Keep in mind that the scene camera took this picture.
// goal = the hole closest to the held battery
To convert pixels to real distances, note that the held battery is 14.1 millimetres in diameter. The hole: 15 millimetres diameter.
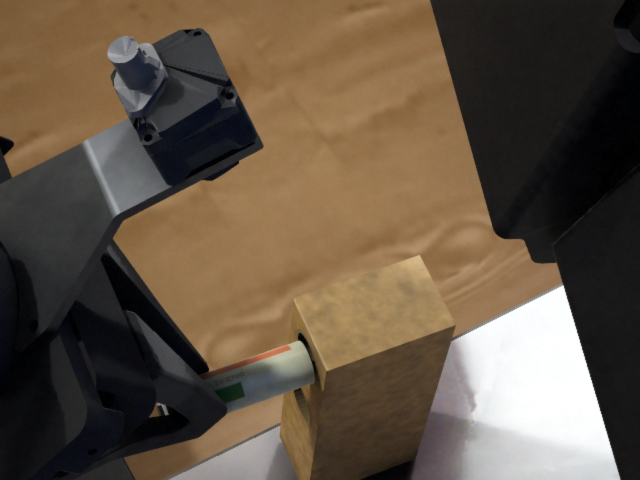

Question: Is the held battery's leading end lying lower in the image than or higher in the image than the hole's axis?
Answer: lower
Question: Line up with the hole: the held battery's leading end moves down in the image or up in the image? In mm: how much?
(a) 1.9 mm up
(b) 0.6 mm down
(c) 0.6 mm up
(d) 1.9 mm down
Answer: a
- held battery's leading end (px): (308, 361)
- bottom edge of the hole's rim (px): (315, 377)
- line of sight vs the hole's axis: 77°
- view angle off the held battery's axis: 76°
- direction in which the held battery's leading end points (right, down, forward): [0.92, -0.30, 0.27]
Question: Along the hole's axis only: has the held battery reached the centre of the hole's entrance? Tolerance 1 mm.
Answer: yes
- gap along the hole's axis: 0.7 mm
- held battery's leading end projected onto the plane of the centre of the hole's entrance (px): (310, 360)
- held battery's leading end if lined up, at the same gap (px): (305, 356)
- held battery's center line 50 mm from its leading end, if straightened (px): (158, 414)
